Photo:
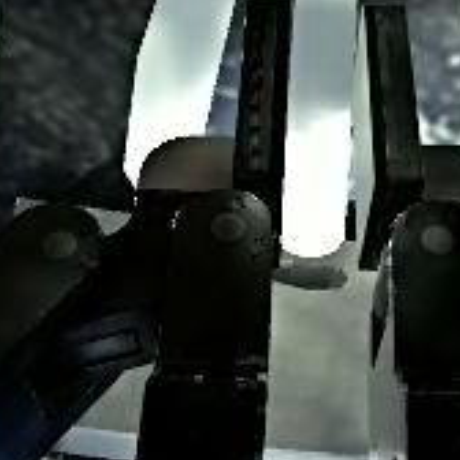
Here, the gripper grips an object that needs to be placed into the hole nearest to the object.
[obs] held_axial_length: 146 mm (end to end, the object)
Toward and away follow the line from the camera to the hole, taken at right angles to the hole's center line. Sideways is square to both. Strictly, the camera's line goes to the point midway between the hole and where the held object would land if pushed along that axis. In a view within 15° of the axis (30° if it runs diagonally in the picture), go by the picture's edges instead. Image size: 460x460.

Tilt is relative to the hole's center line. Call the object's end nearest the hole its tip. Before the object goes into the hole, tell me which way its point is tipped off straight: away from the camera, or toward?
Toward
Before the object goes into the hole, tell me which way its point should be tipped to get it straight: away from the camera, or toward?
Away
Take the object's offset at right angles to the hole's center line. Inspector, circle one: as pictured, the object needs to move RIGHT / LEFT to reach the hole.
Right
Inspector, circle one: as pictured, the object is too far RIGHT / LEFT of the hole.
Left
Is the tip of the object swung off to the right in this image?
Yes.
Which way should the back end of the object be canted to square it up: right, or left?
It should be canted right.
